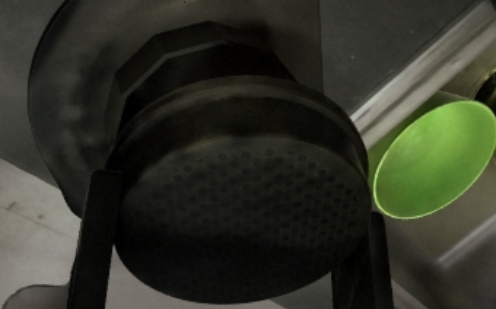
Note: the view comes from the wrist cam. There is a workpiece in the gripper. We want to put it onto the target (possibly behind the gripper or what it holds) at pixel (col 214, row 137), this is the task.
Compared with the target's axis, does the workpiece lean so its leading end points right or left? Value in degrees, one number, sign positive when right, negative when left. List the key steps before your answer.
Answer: Leading end at [238, 187]
10 mm back along its center line: [242, 212]
If it were straight, that would be at [249, 209]
The difference has a component of 8.0 px left
At about 3.69 px/mm, that's 8.0 / 3.69 = 2.2 mm
Its rear end leans asin(2.2 / 10) = 13° that way, so its leading end points right
Answer: +13
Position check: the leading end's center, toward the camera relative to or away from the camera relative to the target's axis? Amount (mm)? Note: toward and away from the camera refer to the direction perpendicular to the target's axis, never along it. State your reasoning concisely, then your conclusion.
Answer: Leading end at [238, 187], target at [214, 137]
Gap along the axis ≈ 21.2 mm
Pushed straight on, it lands at [217, 147]
Its miss has a component of 9.8 px away from the camera
Scale that way ≈ 2.56 px/mm
Offset = 9.8 / 2.56 = 3.8 mm
Answer: away, 3.8 mm
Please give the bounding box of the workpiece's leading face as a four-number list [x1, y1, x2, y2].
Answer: [102, 73, 363, 265]
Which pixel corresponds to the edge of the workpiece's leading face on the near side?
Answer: [183, 84]
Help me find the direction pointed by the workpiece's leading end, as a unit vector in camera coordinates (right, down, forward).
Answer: [-0.16, -0.70, 0.70]
